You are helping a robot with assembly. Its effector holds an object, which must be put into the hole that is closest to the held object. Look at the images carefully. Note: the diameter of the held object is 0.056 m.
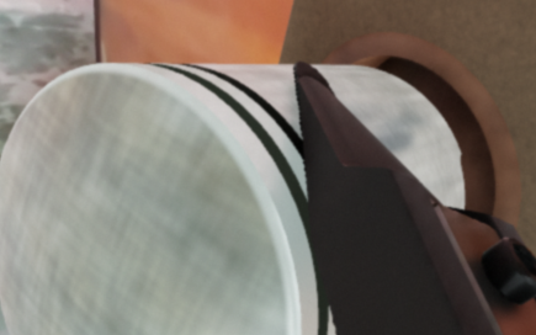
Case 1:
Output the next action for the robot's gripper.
Swing the object's rear end 18 degrees away from the viewer, pivoting on its leading end. Then slide it straight in.
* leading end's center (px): (346, 185)
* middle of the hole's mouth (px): (389, 167)
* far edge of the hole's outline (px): (321, 195)
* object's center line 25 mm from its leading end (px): (290, 208)
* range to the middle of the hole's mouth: 14.4 cm
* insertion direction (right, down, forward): [0.74, -0.21, 0.64]
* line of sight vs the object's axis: 28 degrees
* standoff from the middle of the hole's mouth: 16.5 mm
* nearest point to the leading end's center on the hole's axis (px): (345, 185)
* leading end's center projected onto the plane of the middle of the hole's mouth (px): (390, 167)
